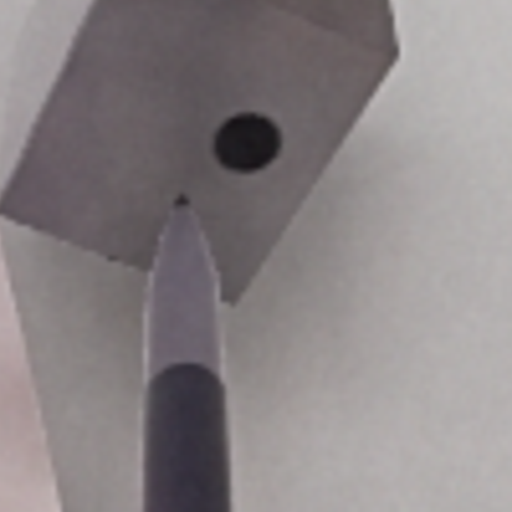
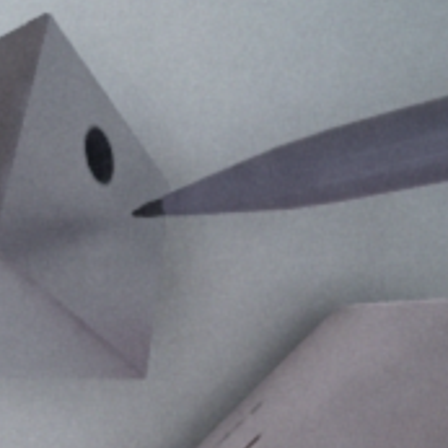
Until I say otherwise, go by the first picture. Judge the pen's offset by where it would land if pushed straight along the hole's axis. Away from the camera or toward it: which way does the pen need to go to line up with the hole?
toward
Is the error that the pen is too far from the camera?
Yes
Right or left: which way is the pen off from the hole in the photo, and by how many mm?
Left, 7.9 mm
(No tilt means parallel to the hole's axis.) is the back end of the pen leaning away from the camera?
no
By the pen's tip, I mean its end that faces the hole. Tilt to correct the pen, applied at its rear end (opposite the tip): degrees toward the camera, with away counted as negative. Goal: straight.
-5°
